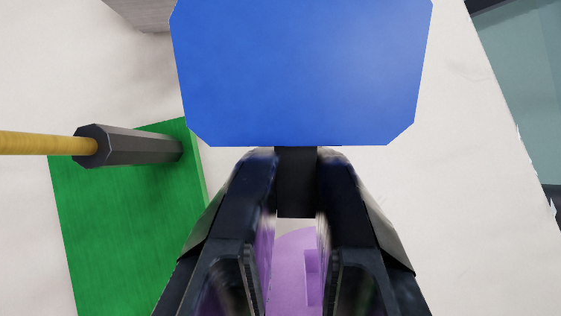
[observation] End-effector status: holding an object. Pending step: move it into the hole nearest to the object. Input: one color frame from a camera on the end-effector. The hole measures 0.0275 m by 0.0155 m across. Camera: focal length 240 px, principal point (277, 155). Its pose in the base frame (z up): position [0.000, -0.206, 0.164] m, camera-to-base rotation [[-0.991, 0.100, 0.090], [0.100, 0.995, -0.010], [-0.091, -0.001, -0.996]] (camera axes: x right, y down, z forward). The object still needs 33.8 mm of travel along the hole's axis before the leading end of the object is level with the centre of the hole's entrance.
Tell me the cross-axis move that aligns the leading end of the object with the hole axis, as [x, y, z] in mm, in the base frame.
[-7.6, 0.4, 1.2]
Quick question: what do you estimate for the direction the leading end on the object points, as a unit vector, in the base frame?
[0.09, 0.93, -0.35]
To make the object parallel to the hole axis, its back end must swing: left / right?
left
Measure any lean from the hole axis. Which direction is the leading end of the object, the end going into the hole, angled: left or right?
left
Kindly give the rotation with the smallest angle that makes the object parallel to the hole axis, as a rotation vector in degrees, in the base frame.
[0, 2, 5]
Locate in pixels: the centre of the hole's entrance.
(324, 273)
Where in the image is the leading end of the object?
(296, 198)
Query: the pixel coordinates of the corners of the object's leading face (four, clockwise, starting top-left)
(282, 183), (311, 183), (315, 219), (277, 218)
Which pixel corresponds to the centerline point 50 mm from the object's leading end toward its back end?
(295, 45)
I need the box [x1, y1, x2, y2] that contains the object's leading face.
[277, 183, 315, 219]
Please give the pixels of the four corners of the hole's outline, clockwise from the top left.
(303, 249), (337, 247), (351, 304), (306, 306)
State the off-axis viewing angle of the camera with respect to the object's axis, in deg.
59°
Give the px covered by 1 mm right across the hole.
2.5
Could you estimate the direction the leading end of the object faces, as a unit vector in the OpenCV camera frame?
[0.04, 0.94, 0.35]
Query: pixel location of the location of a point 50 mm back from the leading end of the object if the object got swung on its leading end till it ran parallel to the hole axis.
(279, 47)
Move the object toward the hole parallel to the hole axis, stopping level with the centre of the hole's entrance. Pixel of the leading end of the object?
(304, 271)
